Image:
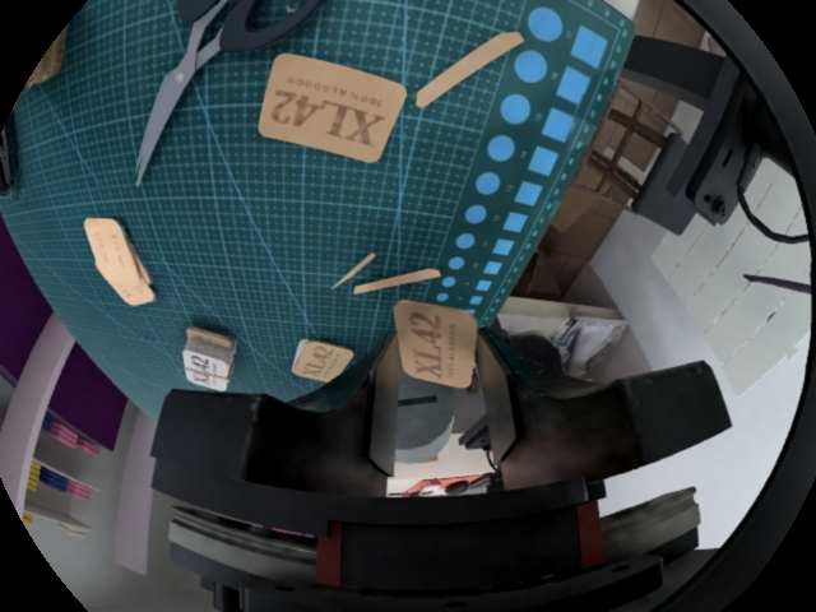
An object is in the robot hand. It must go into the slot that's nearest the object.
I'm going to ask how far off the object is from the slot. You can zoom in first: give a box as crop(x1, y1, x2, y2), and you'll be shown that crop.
crop(360, 280, 550, 470)
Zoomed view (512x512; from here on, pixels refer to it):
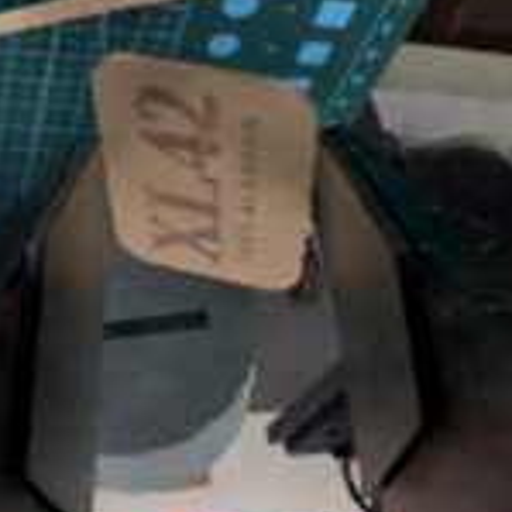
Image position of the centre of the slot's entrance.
(124, 328)
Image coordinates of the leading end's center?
(207, 272)
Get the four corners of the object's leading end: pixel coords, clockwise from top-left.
(135, 251), (285, 286), (283, 292), (133, 258)
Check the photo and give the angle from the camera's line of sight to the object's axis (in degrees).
34
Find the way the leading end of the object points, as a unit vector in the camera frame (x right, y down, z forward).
[0.09, 0.74, 0.66]
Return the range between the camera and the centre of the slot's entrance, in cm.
21.2 cm
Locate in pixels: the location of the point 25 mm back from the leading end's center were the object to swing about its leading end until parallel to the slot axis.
(208, 212)
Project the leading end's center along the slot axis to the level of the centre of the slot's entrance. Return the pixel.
(207, 335)
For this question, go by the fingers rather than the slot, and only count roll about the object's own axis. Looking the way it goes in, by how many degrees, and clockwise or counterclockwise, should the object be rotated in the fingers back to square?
It should be rotated 19° counterclockwise back to square.
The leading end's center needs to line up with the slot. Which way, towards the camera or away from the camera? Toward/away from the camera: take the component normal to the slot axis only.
away
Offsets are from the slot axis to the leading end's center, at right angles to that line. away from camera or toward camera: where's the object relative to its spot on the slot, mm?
toward camera, 4.1 mm
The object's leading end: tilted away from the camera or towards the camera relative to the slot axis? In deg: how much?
7° towards
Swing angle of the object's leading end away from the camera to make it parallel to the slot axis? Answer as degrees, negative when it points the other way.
7
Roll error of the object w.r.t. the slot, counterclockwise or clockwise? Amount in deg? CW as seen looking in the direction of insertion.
25° clockwise
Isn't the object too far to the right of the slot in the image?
Yes
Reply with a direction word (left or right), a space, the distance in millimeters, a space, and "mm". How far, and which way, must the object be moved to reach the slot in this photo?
left 20.7 mm
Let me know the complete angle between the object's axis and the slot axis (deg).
7
